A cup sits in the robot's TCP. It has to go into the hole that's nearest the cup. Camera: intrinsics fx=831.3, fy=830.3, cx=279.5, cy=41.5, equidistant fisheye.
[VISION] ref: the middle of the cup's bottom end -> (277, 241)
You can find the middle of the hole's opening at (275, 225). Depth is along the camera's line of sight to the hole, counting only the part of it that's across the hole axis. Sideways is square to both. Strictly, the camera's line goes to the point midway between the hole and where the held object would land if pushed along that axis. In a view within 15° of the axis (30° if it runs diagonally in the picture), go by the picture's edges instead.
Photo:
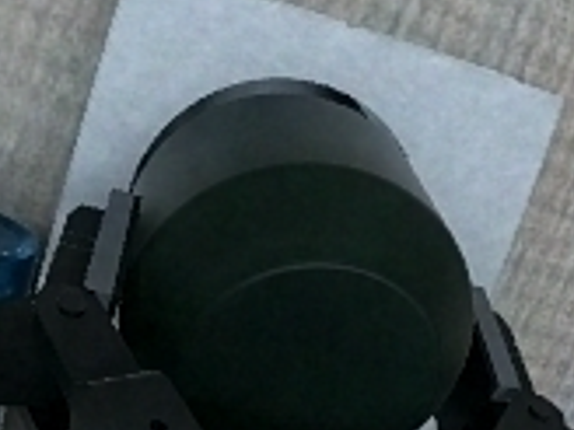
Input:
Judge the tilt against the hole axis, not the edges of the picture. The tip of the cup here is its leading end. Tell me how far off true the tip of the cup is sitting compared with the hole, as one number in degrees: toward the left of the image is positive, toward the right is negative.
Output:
-4°
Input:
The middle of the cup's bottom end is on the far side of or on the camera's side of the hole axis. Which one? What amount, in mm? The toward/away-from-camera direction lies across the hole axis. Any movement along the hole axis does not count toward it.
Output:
far side, 1.0 mm
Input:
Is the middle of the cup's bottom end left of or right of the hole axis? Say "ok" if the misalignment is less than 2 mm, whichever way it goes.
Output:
ok
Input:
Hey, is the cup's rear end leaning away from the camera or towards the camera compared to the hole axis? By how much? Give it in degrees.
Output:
0 degrees
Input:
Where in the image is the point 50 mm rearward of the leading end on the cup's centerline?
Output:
(301, 337)
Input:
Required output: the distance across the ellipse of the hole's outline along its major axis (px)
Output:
296 px
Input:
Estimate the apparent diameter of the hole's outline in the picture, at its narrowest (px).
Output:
275 px
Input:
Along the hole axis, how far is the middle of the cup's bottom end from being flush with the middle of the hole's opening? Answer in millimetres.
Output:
Unclear from this far: roughly 0 to 12 mm. A closer look would help.
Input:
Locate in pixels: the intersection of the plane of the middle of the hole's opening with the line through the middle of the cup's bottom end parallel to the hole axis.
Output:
(273, 230)
